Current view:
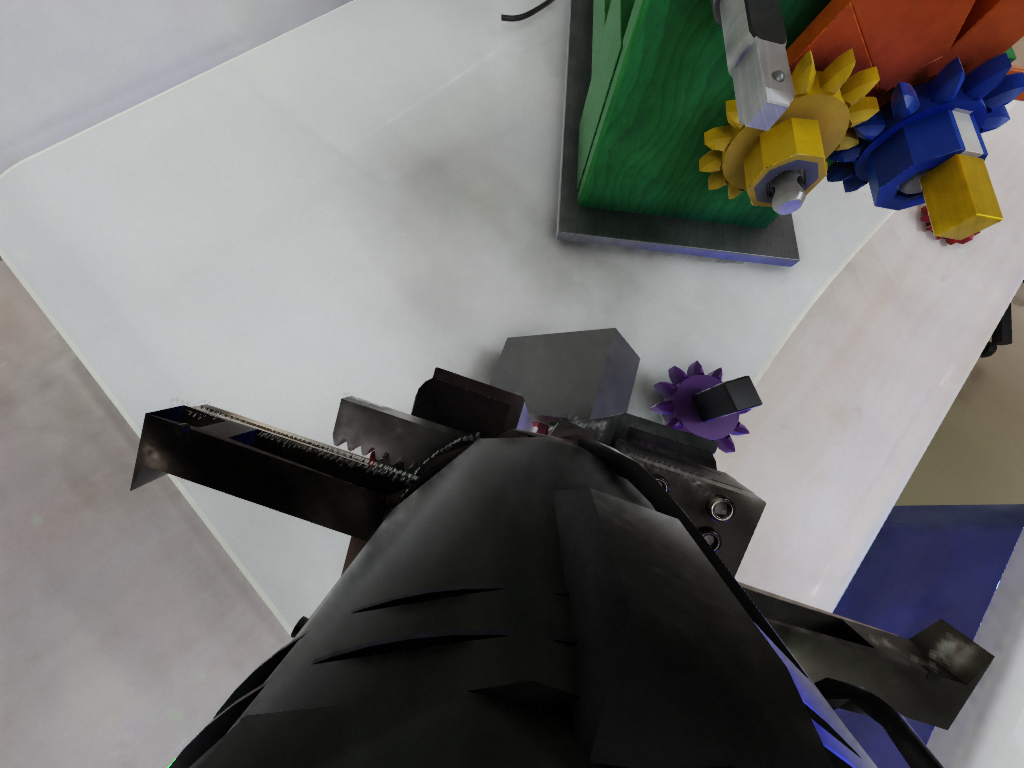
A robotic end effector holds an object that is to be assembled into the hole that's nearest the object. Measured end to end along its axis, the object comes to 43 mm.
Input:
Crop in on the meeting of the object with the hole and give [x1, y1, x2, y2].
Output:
[470, 370, 580, 480]
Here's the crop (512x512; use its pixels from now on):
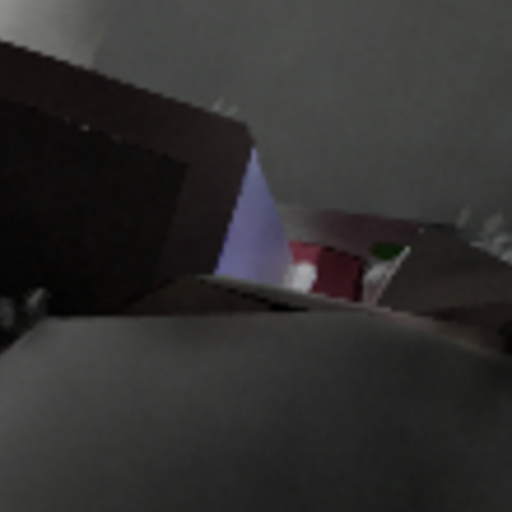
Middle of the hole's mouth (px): (433, 268)
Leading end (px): (335, 257)
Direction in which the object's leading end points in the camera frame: [0.31, -0.92, 0.24]
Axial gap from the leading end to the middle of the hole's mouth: 2 mm
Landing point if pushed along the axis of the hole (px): (341, 241)
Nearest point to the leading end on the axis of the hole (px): (428, 285)

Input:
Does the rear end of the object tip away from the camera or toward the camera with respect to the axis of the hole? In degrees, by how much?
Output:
3 degrees away

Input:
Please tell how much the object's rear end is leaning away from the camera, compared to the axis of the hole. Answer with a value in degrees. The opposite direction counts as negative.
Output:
3
